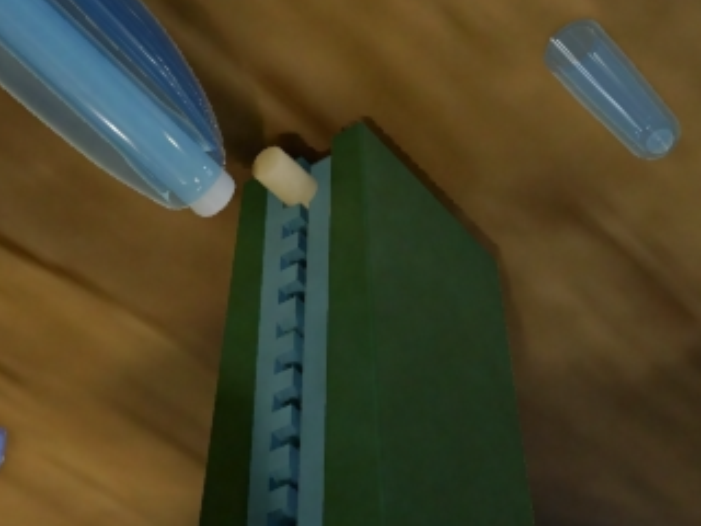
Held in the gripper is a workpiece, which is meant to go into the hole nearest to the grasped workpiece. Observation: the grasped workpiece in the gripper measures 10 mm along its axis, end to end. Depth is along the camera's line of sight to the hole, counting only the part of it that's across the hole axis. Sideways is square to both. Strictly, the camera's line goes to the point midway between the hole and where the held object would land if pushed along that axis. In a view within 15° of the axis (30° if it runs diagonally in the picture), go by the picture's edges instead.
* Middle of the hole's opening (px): [216, 197]
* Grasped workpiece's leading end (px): [265, 161]
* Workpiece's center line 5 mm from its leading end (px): [298, 189]
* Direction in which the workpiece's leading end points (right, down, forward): [-0.64, -0.52, -0.57]
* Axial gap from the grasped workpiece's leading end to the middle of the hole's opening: 5.7 mm
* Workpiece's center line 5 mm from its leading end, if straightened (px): [298, 192]
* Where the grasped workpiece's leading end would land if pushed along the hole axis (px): [225, 123]
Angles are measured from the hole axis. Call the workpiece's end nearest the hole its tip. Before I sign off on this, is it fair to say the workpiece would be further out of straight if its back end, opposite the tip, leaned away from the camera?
Yes
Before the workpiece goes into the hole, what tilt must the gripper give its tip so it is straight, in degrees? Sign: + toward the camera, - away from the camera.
-5°
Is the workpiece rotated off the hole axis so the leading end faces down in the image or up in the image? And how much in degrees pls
2° down
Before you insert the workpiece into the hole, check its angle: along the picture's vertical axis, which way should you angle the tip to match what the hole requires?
Up
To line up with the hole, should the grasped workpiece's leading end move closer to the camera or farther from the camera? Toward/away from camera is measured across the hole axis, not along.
Closer
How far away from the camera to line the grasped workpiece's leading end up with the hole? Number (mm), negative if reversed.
-7.9
